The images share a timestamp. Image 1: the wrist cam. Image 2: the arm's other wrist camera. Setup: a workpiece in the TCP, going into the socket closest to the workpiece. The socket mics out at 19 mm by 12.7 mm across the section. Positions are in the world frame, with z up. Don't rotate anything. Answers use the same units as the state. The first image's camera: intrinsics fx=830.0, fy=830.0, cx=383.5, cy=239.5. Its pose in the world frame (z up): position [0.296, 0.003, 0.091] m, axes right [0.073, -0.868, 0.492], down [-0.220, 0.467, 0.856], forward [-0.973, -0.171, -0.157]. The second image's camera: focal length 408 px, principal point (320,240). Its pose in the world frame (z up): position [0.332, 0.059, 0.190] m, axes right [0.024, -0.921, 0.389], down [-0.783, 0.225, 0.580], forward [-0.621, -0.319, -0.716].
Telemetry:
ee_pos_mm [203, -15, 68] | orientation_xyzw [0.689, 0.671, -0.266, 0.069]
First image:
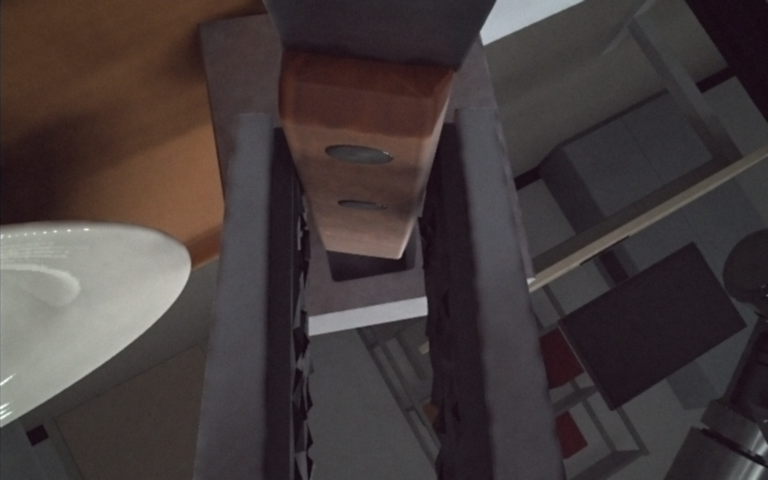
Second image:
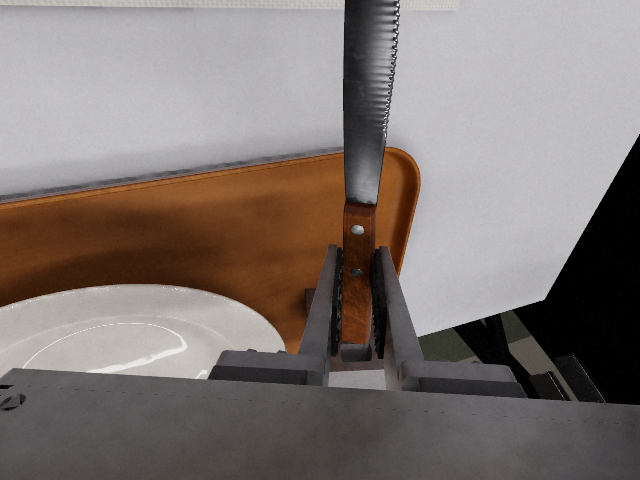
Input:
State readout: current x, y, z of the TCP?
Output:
[203, -15, 68]
